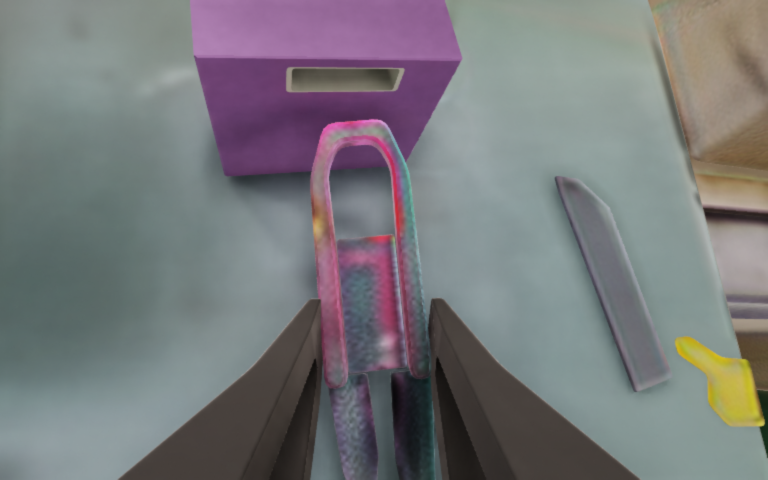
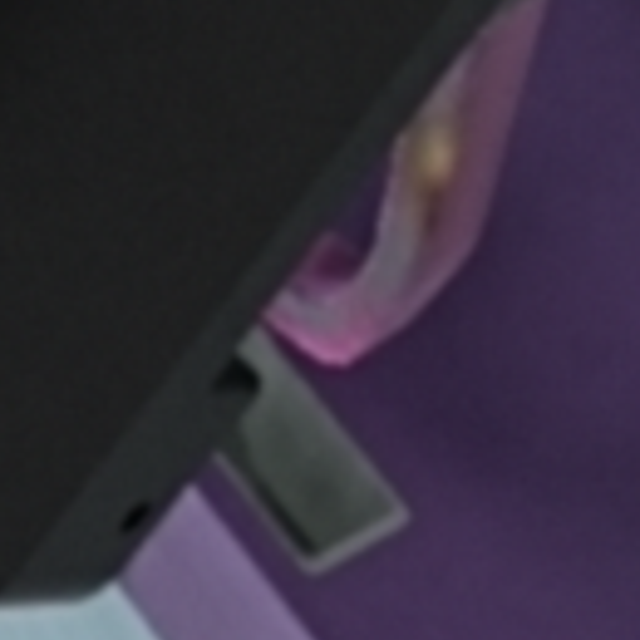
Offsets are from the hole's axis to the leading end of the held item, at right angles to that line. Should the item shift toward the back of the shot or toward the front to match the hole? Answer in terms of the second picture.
Toward the front
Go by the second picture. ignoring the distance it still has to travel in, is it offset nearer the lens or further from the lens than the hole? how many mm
further from the lens, 3.5 mm
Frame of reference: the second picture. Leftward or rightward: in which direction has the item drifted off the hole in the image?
Rightward
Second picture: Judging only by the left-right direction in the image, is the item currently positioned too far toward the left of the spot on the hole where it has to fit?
No
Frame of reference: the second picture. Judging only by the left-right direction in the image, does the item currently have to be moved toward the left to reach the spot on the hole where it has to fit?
Yes
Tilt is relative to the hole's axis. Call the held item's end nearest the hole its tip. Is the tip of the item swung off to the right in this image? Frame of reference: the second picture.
No.
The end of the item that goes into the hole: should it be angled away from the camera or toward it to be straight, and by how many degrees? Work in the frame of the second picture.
Away from the camera, 5°
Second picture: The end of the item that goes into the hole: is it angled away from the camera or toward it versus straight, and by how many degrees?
Toward the camera, 5°
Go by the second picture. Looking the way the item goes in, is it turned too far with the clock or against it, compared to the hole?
Against it
